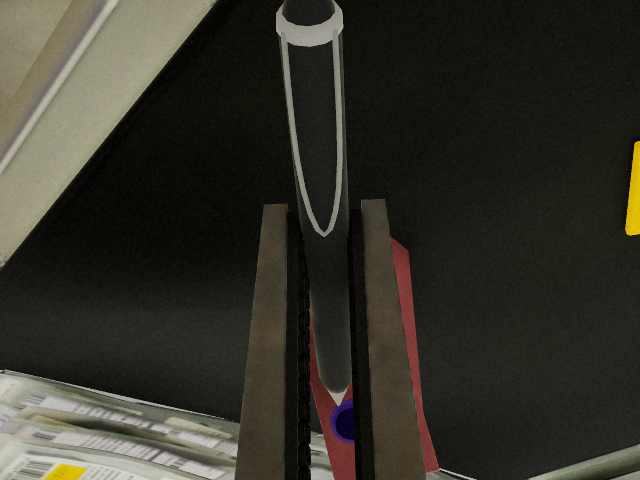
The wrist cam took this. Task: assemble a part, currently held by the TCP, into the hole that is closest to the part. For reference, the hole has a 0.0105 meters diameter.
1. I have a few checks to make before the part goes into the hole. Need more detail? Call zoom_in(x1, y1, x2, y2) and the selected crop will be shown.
zoom_in(270, 330, 420, 480)
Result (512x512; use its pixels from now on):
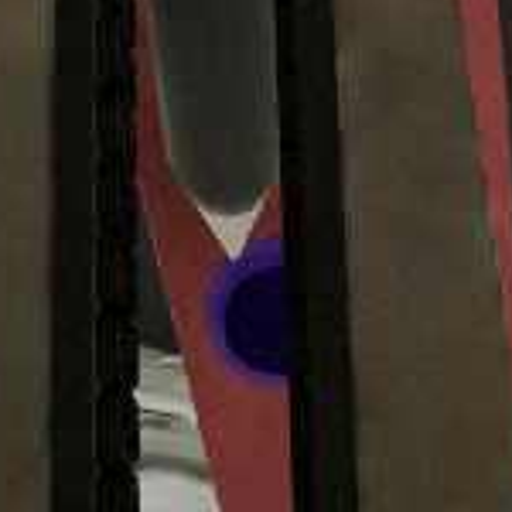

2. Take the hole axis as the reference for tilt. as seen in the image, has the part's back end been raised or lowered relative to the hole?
it's been raised.

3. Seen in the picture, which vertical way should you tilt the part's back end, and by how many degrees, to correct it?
Down, 20°

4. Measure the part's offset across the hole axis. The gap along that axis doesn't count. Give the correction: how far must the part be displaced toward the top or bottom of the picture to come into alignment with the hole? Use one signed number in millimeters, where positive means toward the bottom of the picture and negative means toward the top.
+4.2 mm

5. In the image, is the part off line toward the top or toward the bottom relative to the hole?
Toward the top

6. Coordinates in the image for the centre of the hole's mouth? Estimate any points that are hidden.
[278, 311]

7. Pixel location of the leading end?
[234, 255]

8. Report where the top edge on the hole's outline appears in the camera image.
[277, 248]

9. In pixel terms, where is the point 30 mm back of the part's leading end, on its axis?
[220, 82]

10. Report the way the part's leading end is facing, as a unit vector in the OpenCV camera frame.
[0.05, 0.60, 0.80]

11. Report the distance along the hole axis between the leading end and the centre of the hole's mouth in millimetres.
Hard to tell when looking along the axis: probably 0 to 20 mm. A side view would settle it.

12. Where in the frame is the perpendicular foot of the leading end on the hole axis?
[277, 307]

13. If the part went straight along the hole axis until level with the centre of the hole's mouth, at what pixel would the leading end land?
[236, 261]
